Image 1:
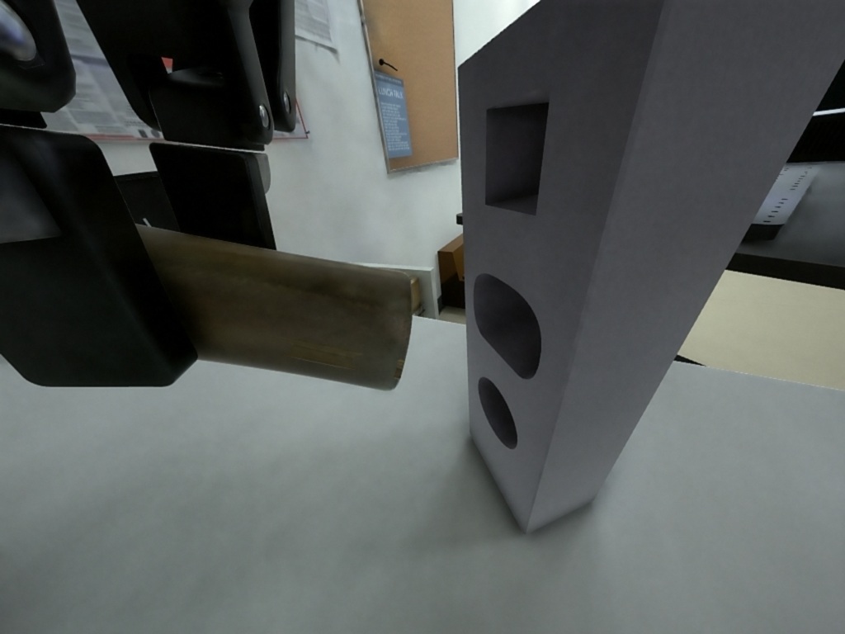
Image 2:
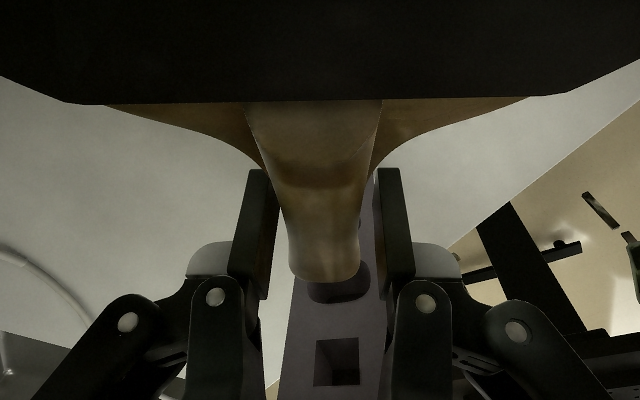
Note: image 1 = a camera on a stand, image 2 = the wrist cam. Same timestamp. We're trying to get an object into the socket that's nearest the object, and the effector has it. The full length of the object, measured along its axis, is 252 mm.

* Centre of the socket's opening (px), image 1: (500, 323)
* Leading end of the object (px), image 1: (403, 328)
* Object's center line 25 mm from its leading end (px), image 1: (306, 313)
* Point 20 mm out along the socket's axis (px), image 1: (440, 341)
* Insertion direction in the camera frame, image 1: [0.94, -0.26, 0.20]
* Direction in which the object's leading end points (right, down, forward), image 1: [0.97, 0.16, 0.17]
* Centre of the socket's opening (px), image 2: (338, 279)
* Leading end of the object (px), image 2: (324, 255)
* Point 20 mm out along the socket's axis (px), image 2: (329, 256)
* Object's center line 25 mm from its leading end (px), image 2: (322, 234)
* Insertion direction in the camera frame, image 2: [0.26, 0.75, 0.61]
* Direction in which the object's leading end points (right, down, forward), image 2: [0.03, 0.50, 0.87]
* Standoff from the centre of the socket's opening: 29.9 mm
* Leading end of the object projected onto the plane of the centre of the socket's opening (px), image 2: (338, 292)
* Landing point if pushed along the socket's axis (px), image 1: (501, 300)
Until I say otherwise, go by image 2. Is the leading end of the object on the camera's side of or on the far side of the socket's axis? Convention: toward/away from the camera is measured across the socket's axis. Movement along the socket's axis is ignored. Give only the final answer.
Camera's side
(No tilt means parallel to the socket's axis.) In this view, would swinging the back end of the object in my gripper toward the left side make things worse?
No
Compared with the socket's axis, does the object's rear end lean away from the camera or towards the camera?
Towards
